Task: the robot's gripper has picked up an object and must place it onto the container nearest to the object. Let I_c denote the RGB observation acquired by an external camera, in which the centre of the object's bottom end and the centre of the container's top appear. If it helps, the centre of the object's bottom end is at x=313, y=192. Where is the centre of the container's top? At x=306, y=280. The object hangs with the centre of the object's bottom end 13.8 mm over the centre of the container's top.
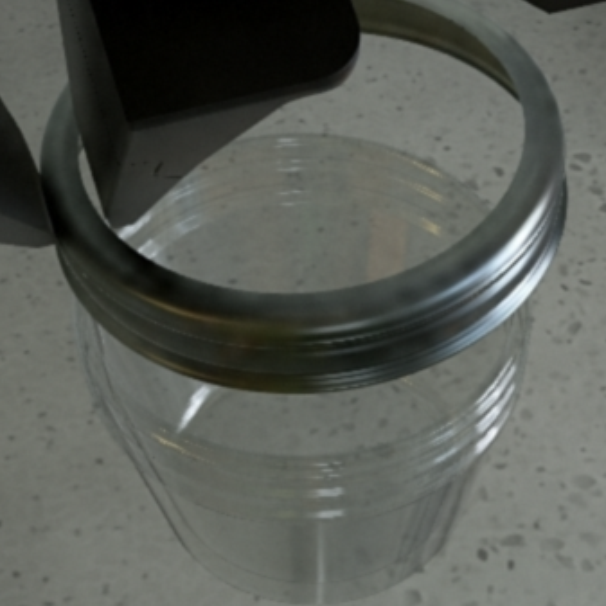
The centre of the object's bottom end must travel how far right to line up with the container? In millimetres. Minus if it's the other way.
-2
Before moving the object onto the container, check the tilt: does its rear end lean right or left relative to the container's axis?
Left
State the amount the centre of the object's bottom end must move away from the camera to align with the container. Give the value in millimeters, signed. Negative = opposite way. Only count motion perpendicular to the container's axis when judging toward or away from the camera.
-8
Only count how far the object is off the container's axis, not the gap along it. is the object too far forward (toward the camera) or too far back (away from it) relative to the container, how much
too far back, 8 mm
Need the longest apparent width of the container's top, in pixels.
458
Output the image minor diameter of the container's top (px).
335
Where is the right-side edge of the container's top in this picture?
x=529, y=273
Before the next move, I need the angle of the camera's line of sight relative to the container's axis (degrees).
43
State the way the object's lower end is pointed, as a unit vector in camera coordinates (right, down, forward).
[-0.02, 0.53, 0.85]
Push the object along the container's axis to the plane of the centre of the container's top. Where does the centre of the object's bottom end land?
x=316, y=248
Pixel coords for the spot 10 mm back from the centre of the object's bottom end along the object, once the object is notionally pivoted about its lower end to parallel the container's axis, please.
x=311, y=148
